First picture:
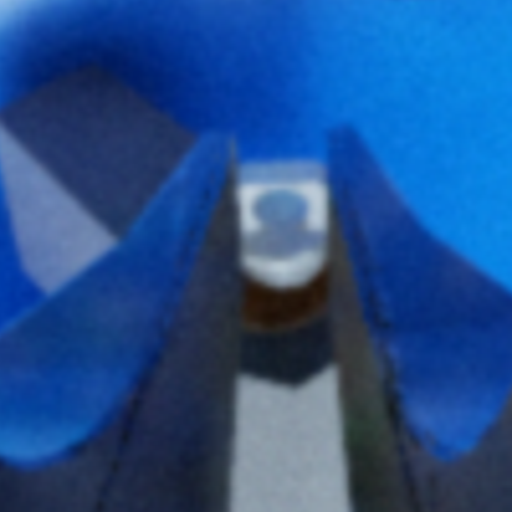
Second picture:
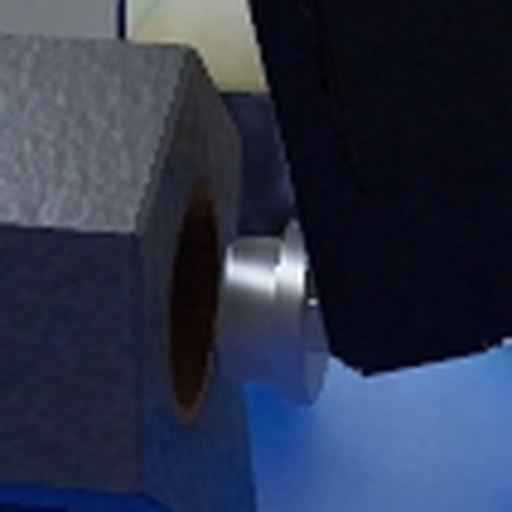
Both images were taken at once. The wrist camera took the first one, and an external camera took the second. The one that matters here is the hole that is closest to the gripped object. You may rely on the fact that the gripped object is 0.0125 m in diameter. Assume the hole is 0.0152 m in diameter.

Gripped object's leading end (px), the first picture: (283,257)
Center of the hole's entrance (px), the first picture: (270,277)
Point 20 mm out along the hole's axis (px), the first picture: (261,146)
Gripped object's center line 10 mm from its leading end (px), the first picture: (280,195)
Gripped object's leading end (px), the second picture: (231,310)
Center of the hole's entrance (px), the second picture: (195,301)
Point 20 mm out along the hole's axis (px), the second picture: (474,325)
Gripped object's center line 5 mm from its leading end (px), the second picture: (301,313)
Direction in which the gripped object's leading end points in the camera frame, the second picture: [-0.98, -0.09, 0.18]
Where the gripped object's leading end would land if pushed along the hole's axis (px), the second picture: (189,306)
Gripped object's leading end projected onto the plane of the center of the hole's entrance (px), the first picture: (284,275)
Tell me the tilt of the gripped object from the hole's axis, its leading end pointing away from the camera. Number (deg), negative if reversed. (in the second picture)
1
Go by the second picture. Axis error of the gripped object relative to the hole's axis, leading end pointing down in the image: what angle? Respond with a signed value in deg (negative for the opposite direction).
2
